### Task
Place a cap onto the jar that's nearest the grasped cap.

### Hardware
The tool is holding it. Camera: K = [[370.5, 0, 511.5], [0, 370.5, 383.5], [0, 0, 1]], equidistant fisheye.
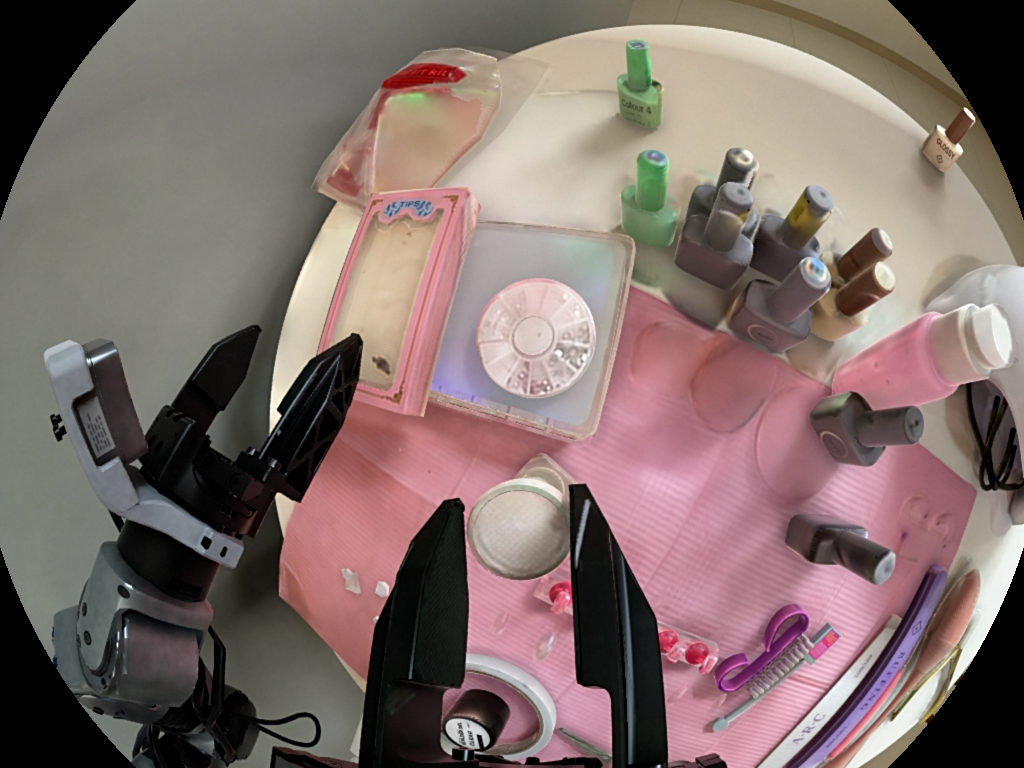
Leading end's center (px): (523, 528)
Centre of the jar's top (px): (538, 492)
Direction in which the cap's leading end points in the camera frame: [0.19, 0.09, 0.98]
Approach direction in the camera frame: [0.28, 0.13, 0.95]
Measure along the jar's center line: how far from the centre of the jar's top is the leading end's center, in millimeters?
Hard to tell from nearly end-on: roughly 63 to 83 mm. A side view would settle it.
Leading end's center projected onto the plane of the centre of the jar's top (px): (562, 489)
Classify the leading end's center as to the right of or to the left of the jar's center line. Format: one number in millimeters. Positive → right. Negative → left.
12.6
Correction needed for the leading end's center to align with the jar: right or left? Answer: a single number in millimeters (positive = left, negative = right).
12.6
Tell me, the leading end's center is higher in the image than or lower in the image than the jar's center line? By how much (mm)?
Higher, 1.5 mm
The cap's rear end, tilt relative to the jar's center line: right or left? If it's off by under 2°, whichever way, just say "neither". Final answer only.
Right
